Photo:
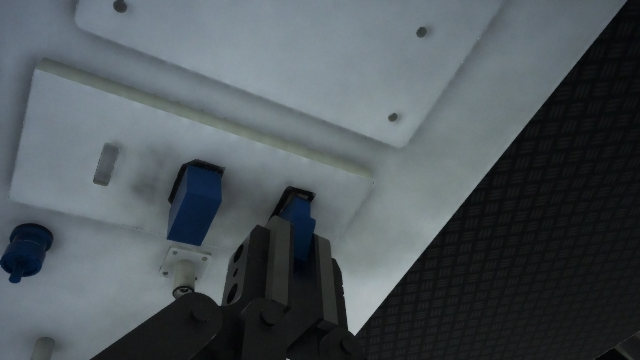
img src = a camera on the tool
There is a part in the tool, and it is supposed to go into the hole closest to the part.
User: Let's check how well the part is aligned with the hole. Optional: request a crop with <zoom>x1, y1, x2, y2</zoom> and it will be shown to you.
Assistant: <zoom>240, 150, 340, 250</zoom>
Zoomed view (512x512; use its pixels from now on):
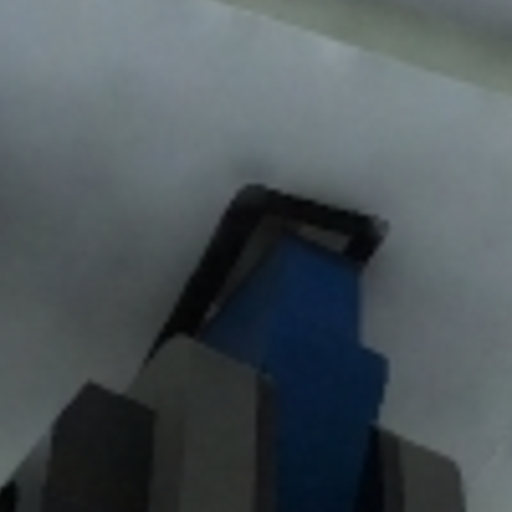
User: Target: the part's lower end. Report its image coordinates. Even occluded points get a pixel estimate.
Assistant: (257, 324)
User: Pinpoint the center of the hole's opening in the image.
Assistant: (253, 322)
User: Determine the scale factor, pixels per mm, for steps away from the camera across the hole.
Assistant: 10.1
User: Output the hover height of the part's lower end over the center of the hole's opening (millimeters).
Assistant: 2.0 mm
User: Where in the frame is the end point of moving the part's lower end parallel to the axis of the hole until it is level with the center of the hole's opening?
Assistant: (254, 306)
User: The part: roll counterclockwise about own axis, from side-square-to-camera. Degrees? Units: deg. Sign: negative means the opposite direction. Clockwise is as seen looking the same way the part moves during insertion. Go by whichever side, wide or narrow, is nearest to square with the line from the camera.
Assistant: -29
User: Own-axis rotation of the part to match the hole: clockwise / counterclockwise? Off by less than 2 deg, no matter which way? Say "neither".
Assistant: counterclockwise
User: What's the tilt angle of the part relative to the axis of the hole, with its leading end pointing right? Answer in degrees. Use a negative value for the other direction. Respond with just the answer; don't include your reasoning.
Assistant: 10
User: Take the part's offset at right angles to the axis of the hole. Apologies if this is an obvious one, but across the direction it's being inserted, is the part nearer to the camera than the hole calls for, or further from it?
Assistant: nearer
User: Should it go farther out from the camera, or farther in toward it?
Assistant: Farther out from the camera, 1.5 mm.
